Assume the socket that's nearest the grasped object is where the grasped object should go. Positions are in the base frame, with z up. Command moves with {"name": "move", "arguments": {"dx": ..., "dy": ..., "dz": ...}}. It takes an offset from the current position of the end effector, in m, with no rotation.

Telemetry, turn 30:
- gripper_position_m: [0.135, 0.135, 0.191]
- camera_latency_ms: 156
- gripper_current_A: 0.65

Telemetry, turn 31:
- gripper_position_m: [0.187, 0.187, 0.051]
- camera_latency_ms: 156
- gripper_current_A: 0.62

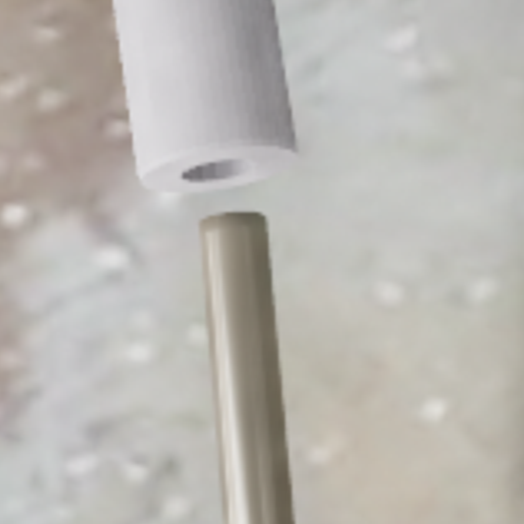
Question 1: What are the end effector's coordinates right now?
[0.187, 0.187, 0.051]
